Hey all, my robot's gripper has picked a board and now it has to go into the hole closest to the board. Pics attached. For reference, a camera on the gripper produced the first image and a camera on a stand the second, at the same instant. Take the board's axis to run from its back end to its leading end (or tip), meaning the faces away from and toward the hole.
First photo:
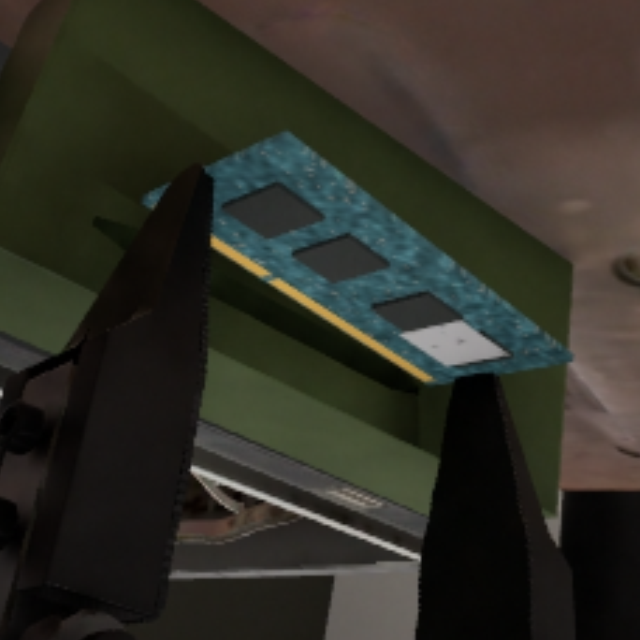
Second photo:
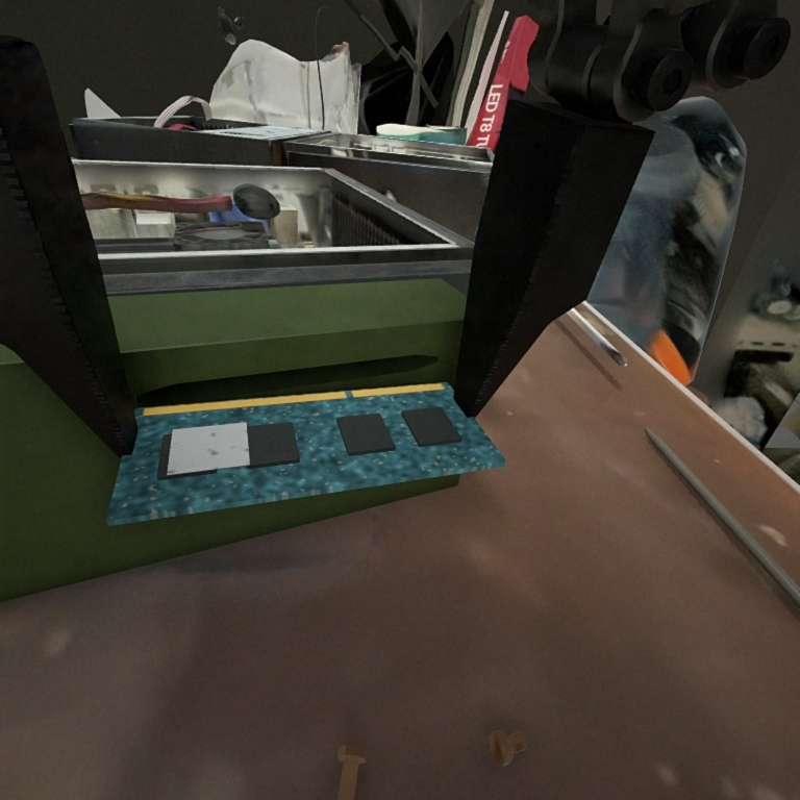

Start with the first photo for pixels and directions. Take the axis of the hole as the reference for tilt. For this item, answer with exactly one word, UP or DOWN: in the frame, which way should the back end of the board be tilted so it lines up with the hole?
UP
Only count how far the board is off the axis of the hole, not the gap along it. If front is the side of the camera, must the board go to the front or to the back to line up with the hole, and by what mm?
To the front, 2 mm.
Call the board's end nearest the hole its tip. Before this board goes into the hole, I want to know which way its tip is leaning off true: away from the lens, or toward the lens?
Toward the lens
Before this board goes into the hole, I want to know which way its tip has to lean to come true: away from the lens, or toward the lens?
Away from the lens
